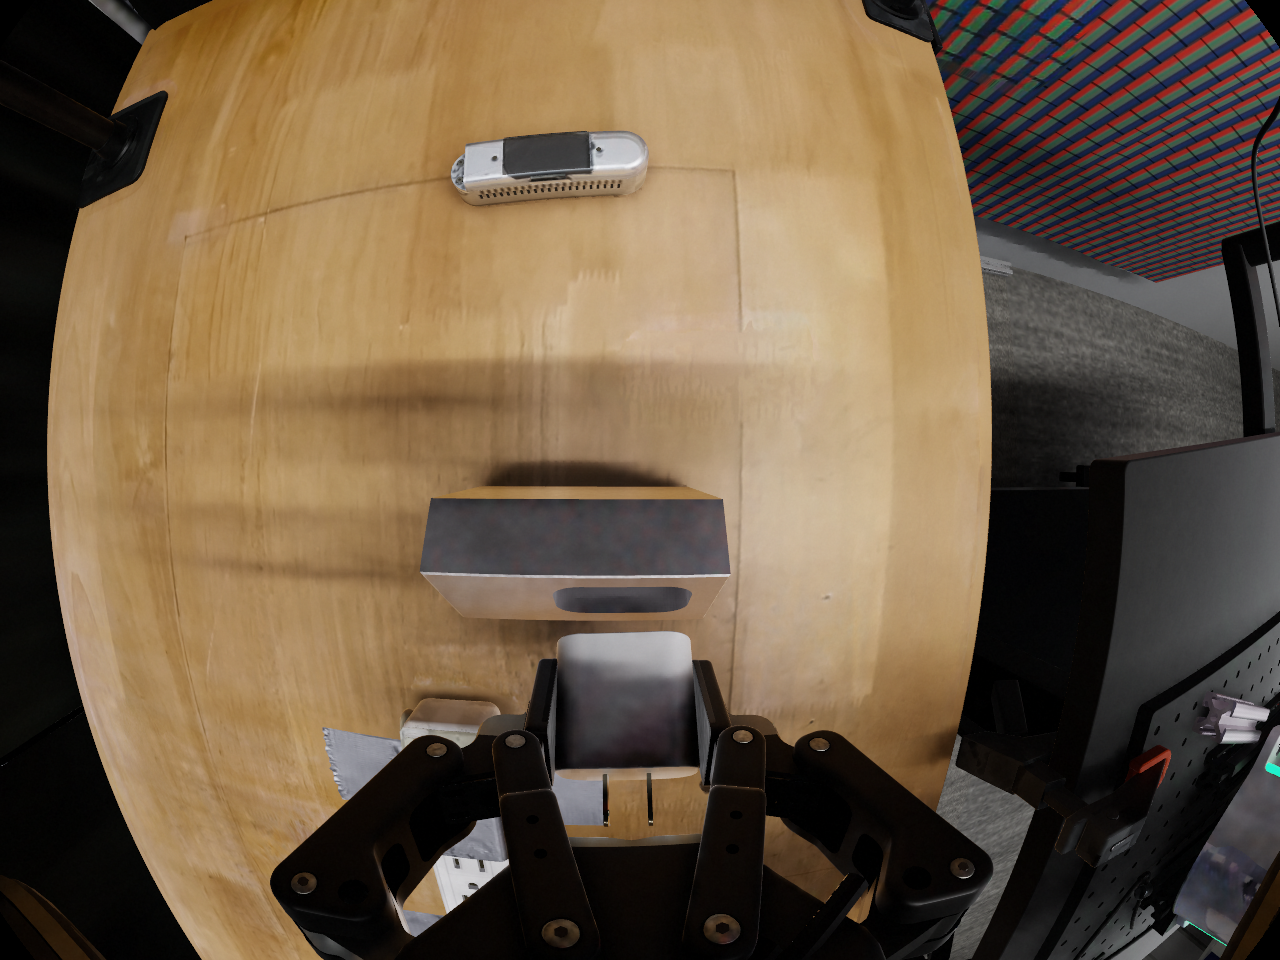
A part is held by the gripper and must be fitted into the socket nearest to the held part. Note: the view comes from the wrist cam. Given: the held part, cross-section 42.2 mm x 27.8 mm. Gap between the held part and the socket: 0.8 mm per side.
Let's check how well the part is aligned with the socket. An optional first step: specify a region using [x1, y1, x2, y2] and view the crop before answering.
[420, 400, 830, 810]
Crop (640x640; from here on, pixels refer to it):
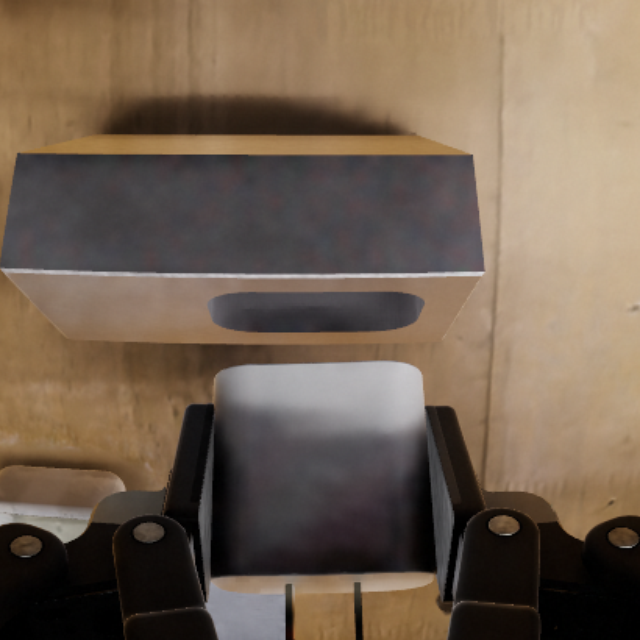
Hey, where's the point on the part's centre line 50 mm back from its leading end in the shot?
(324, 626)
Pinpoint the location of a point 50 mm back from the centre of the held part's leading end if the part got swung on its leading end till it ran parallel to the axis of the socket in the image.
(323, 626)
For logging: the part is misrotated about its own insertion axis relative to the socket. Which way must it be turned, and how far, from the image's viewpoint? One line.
clockwise 3 degrees
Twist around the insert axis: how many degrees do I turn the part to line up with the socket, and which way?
3°, clockwise
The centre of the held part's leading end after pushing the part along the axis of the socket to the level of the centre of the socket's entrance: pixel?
(317, 322)
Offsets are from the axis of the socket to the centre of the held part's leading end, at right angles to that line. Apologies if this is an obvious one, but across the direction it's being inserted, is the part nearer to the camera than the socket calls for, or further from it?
further
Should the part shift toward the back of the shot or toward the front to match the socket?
Toward the front
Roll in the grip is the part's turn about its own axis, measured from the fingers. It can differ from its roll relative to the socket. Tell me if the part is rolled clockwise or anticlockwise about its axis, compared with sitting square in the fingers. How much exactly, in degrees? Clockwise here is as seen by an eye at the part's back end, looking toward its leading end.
Anticlockwise, 4°
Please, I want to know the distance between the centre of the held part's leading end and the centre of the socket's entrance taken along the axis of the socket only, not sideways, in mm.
14.2 mm
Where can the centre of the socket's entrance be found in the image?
(315, 313)
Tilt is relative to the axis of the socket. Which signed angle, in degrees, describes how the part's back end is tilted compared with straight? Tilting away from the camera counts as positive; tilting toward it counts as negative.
-10°
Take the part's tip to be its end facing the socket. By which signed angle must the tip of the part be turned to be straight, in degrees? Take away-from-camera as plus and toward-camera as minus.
-10°
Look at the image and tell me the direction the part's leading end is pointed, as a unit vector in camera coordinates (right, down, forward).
[-0.03, -0.77, 0.63]
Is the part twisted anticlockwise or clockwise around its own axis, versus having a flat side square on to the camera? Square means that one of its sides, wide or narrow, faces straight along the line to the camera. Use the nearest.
Anticlockwise
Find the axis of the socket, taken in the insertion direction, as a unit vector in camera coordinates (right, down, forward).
[-0.03, -0.87, 0.49]
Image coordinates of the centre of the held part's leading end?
(318, 387)
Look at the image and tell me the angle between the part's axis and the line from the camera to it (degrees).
69°
